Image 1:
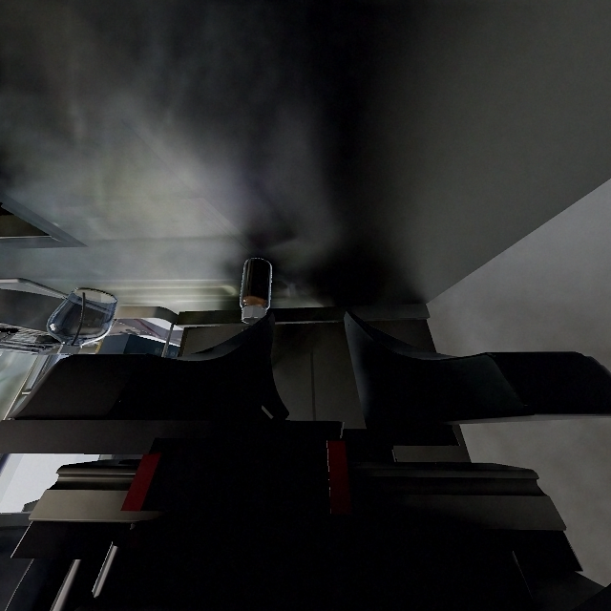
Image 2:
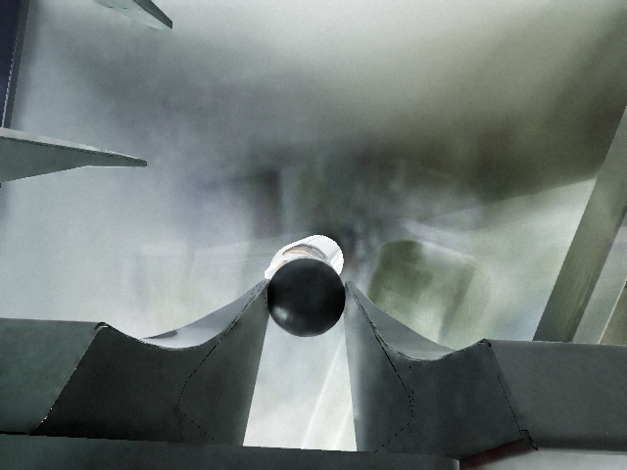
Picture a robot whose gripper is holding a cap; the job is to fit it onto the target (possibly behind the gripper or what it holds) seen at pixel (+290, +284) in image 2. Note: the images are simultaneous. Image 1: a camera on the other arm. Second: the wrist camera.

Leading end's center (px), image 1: (256, 327)
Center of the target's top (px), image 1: (253, 320)
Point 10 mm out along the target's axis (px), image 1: (252, 328)
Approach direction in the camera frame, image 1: [-0.03, -0.92, 0.40]
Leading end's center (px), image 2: (307, 291)
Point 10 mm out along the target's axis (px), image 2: (285, 288)
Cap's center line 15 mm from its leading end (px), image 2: (306, 296)
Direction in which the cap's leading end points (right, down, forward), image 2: [0.01, 0.02, 1.00]
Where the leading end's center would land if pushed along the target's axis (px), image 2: (309, 288)
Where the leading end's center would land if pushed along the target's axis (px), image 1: (256, 323)

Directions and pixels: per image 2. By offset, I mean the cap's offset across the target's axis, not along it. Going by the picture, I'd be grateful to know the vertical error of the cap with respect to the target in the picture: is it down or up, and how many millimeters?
Down, 1.8 mm

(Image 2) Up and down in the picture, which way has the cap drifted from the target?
Down

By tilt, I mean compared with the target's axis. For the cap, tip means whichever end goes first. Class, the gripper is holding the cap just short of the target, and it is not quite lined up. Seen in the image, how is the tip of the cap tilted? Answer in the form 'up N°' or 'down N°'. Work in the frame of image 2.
down 5°

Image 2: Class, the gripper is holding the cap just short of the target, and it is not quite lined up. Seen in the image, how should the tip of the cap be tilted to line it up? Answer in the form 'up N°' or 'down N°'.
up 5°

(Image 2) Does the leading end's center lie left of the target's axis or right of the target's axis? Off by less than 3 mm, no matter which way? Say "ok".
Right

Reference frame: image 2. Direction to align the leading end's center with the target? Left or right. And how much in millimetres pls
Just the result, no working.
Left, 10.4 mm

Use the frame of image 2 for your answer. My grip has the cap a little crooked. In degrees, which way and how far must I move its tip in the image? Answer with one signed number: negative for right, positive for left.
-10°

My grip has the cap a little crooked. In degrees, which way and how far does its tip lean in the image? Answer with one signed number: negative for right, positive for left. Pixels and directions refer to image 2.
10°
